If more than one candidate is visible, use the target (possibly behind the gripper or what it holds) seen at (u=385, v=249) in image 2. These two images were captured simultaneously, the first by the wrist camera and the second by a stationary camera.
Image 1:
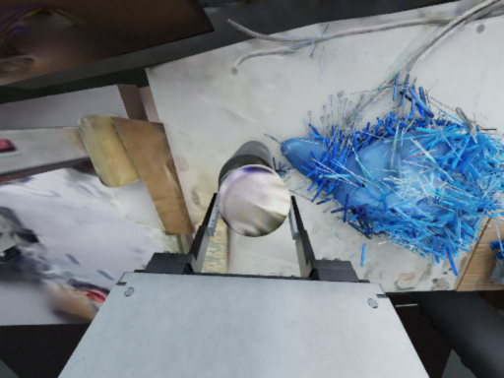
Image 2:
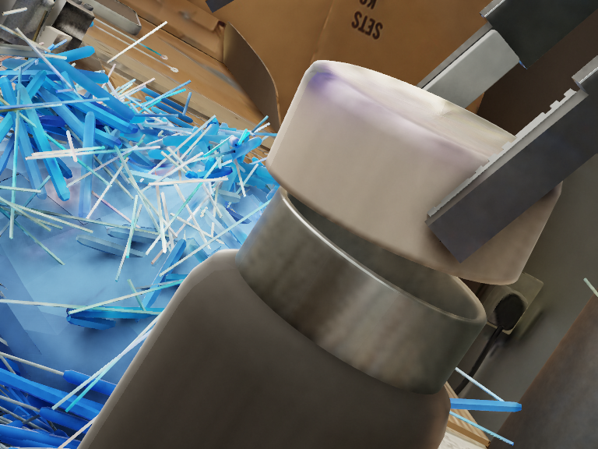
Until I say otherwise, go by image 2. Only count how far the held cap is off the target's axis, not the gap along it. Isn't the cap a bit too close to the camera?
No
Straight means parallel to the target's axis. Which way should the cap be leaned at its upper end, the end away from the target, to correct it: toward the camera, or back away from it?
Back away from it
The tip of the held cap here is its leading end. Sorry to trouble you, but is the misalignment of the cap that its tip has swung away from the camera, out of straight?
Yes
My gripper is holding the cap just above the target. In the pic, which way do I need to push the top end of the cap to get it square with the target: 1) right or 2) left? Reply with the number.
1
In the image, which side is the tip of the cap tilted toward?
Right
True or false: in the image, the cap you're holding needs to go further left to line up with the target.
False
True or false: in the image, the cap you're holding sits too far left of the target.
True
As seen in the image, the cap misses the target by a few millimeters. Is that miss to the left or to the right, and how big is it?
To the left, 3.0 mm
